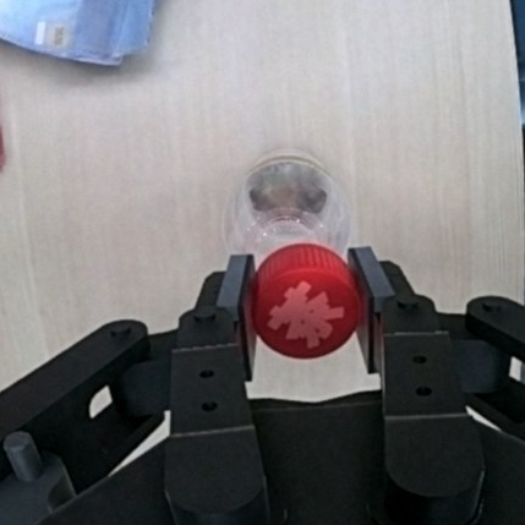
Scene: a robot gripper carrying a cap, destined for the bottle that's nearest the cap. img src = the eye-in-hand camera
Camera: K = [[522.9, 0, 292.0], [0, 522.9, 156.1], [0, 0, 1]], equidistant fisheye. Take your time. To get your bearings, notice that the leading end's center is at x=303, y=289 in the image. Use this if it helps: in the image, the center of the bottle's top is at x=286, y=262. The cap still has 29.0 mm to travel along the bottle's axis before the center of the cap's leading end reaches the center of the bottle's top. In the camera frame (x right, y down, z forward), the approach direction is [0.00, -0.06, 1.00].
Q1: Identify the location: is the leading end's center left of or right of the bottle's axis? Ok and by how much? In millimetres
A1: right, 5.3 mm

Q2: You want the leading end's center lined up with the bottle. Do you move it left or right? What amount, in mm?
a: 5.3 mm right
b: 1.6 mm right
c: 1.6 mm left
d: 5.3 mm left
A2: d

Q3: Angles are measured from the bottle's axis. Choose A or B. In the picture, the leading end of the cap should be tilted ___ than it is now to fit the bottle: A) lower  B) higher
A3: A

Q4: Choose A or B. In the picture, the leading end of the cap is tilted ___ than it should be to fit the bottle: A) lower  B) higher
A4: B
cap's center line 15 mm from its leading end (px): x=305, y=314
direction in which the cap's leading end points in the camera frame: [-0.02, -0.20, 0.98]
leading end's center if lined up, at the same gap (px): x=284, y=287
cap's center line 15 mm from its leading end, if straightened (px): x=304, y=307
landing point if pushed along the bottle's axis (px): x=301, y=263
